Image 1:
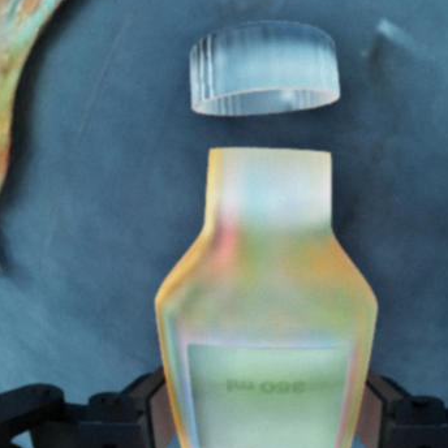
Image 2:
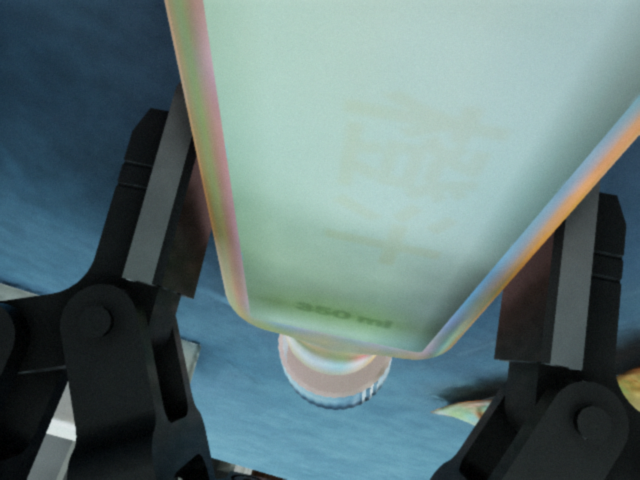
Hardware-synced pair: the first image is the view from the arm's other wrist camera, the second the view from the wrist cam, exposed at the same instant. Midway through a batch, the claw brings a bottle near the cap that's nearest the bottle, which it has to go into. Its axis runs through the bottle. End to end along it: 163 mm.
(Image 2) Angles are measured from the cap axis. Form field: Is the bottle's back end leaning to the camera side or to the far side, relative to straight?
The back end leans 3° to the camera side.
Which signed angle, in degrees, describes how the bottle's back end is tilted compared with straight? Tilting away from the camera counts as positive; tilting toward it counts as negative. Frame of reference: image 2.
-3°
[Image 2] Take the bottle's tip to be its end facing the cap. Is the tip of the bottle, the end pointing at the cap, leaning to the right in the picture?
No
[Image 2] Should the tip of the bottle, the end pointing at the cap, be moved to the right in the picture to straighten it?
Yes
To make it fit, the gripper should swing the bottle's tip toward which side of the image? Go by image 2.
Right
